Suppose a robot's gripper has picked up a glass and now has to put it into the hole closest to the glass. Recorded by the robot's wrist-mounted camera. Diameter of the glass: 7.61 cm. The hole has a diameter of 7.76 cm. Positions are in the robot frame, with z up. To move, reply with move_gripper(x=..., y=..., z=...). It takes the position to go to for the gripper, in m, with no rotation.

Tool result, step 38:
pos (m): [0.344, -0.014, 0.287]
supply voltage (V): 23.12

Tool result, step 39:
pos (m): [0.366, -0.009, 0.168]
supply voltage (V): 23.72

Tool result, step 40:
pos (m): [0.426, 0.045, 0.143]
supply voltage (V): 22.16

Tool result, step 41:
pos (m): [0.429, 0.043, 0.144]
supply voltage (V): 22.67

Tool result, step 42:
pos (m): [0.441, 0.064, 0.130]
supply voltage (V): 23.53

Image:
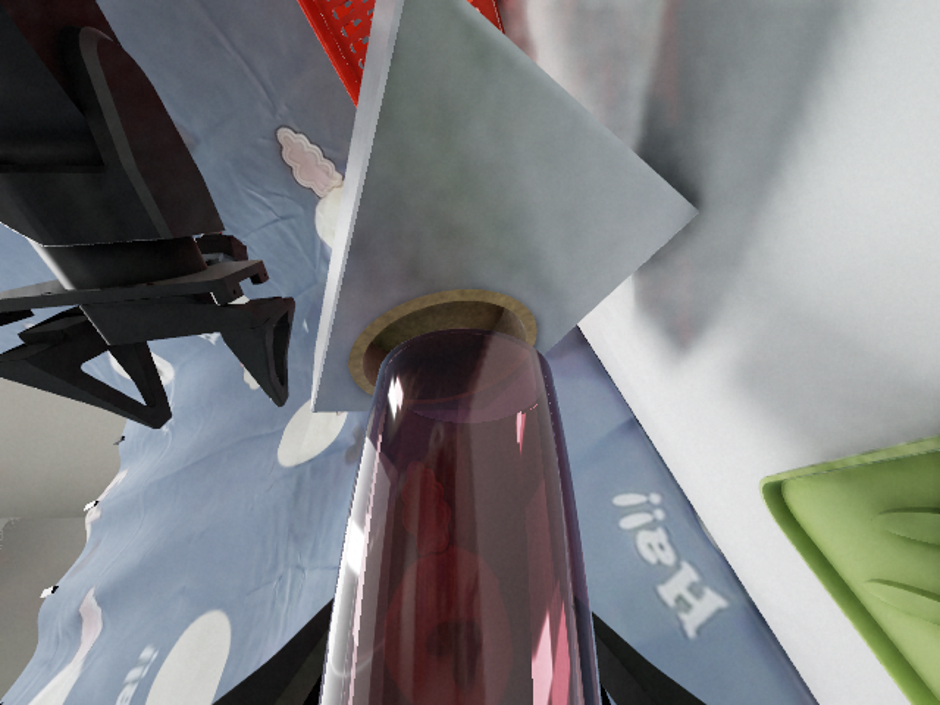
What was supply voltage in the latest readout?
23.53 V

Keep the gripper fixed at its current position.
move_gripper(x=0.441, y=0.064, z=0.130)
